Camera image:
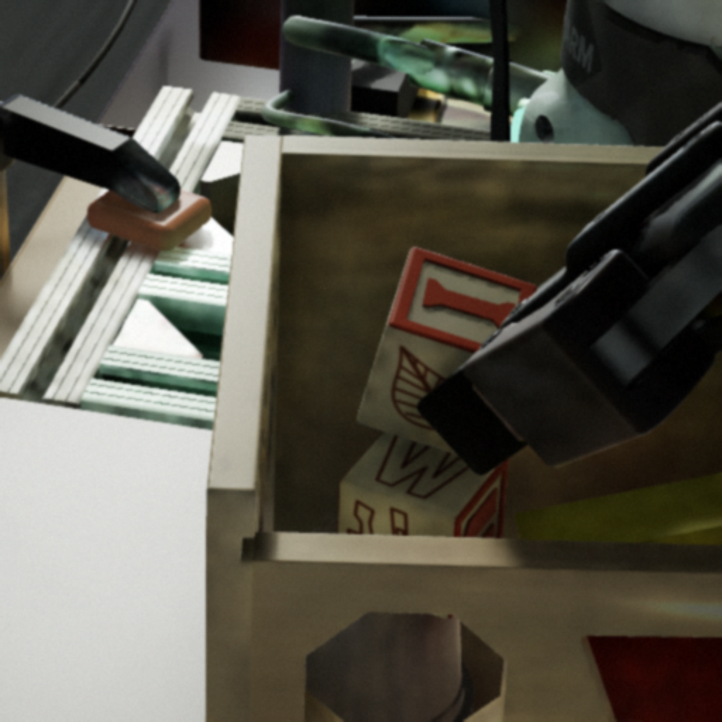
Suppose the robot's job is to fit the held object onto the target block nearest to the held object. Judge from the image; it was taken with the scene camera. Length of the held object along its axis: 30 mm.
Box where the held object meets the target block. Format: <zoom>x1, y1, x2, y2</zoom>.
<zoom>240, 310, 580, 650</zoom>
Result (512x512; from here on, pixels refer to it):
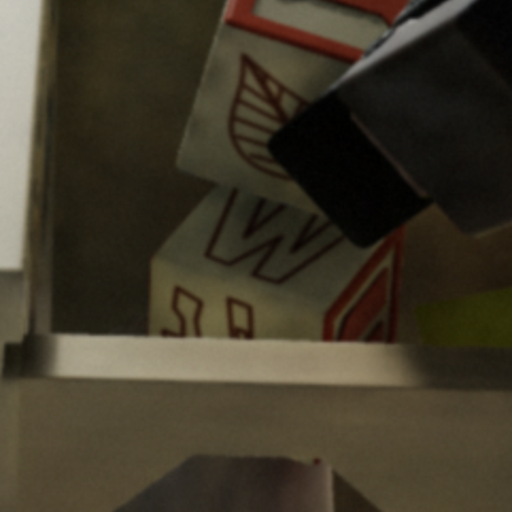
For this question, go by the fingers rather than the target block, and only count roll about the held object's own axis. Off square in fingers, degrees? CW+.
-21°
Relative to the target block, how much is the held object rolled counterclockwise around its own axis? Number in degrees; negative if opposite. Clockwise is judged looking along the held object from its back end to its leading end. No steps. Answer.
16
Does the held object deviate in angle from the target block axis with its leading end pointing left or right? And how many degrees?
12° left
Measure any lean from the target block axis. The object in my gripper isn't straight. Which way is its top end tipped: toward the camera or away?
Toward the camera.
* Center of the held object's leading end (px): (287, 139)
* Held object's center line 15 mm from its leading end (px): (313, 66)
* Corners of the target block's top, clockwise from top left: (234, 156), (409, 212), (327, 315), (147, 255)
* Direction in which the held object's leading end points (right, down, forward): [-0.23, 0.73, 0.65]
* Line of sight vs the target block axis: 54°
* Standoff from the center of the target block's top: 18 mm
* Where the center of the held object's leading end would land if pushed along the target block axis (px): (281, 234)
